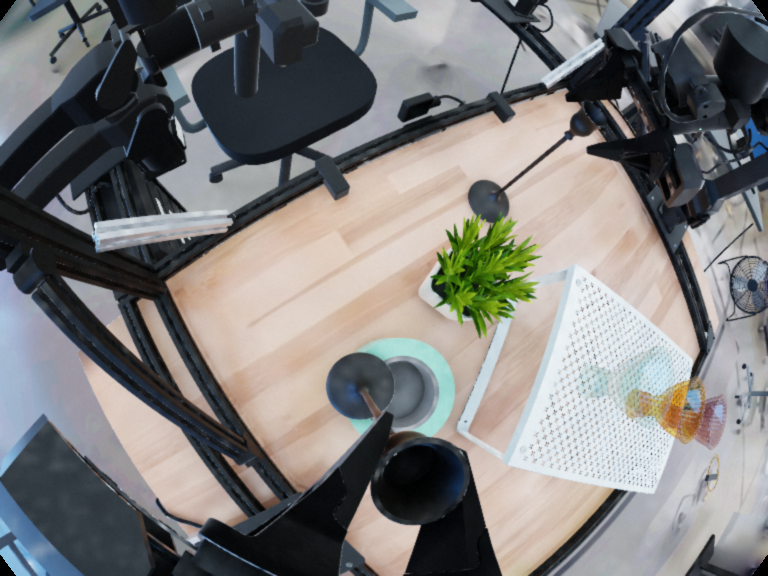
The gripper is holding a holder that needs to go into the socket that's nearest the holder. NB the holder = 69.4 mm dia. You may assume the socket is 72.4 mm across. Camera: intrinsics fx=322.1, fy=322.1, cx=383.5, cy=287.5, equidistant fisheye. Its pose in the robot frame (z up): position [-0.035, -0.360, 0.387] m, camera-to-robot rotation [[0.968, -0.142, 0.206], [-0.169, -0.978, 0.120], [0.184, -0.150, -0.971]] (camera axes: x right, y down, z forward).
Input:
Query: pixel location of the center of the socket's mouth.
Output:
(401, 394)
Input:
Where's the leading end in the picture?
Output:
(360, 386)
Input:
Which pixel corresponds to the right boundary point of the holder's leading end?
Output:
(394, 385)
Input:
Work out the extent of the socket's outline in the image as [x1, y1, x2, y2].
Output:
[367, 360, 434, 427]
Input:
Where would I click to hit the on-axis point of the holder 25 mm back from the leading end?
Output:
(362, 389)
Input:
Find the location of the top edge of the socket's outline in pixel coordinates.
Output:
(401, 360)
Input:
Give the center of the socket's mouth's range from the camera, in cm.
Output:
34.2 cm
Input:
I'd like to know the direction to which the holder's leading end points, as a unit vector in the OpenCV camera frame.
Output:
[-0.16, 0.16, 0.98]
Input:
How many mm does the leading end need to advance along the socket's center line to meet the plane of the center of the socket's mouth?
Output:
Hard to tell from this far: probably 0 to 11 mm. A closer look would settle it.
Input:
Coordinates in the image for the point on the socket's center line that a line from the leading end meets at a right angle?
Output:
(402, 395)
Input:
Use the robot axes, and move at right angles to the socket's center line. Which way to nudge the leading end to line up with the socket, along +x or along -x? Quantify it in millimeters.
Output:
+x, 41.0 mm
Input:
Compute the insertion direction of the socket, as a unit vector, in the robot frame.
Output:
[0.00, 0.00, -1.00]
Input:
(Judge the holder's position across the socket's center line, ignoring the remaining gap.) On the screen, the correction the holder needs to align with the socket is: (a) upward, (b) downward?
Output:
(b) downward
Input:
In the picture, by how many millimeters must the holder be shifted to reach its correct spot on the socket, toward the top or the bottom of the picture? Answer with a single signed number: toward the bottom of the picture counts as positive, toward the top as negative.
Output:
+11.0 mm
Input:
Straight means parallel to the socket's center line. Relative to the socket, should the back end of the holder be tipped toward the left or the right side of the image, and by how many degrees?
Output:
Toward the right side, 2 degrees
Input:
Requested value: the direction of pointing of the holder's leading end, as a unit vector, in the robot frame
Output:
[0.03, -0.01, -1.00]
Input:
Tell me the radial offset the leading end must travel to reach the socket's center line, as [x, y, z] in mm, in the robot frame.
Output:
[41.0, -18.3, 0.0]
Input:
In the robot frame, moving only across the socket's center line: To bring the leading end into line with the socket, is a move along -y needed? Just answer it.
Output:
yes
